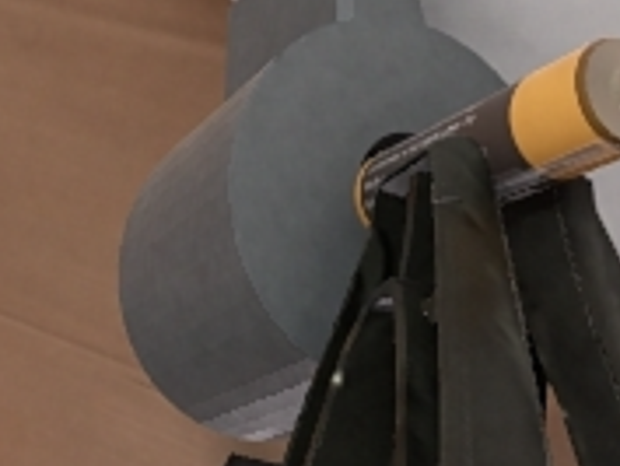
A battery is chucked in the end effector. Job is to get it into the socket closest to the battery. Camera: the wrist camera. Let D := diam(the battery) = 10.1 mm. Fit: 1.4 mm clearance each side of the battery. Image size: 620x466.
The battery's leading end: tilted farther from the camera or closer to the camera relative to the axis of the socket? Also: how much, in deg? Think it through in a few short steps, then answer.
Leading end at (391, 198)
30 mm back along its center line: (539, 131)
If it were straight, that would be at (541, 111)
The difference has a component of 11.4 px closer to the camera
At about 7.93 px/mm, that's 11.4 / 7.93 = 1.4 mm
Its rear end leans asin(1.4 / 30) = 3° that way, so its leading end points farther from the camera
Answer: farther, 3 degrees

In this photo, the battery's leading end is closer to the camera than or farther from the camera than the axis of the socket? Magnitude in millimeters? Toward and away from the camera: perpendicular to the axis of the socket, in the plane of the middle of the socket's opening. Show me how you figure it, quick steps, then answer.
Leading end at (391, 198), socket at (408, 186)
Gap along the axis ≈ 1.1 mm
Pushed straight in, it lands at (387, 200)
Its miss has a component of 26.0 px closer to the camera
Scale that way ≈ 7.44 px/mm
Offset = 26.0 / 7.44 = 3.5 mm
Answer: closer, 3.5 mm
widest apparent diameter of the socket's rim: 114 px
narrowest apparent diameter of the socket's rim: 94 px
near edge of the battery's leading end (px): (356, 218)
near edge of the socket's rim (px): (366, 211)
